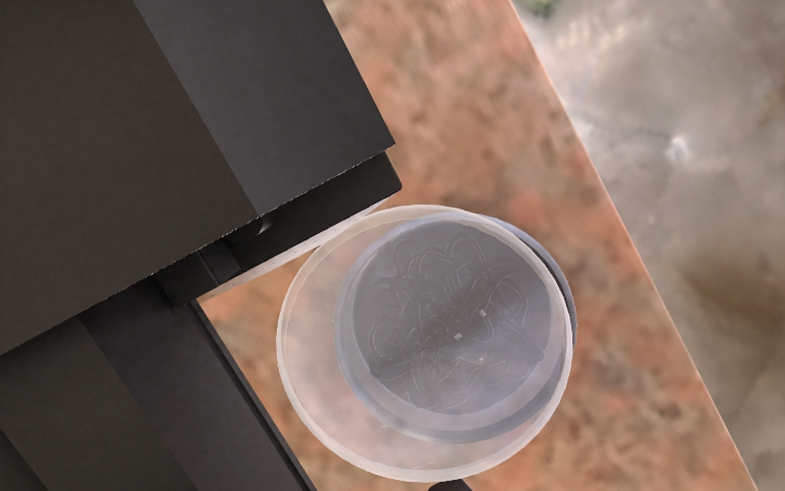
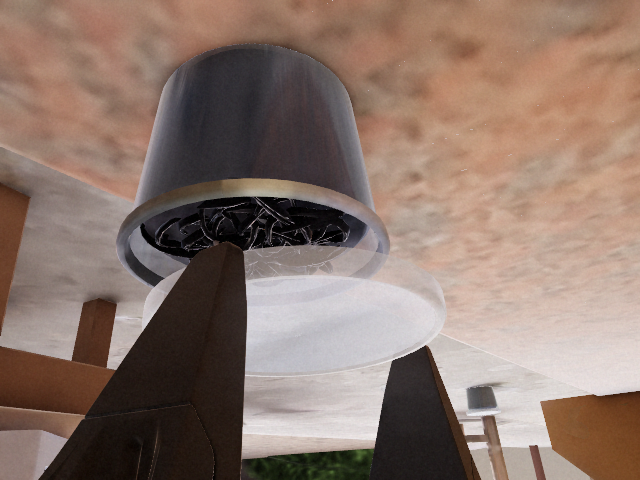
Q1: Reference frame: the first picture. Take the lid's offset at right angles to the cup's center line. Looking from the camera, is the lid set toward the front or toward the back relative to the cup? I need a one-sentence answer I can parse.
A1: It is set toward the front.

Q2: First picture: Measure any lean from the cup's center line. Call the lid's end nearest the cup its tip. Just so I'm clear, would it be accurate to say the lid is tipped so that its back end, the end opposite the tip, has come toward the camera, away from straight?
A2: No

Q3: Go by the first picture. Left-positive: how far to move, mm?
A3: -10.1 mm
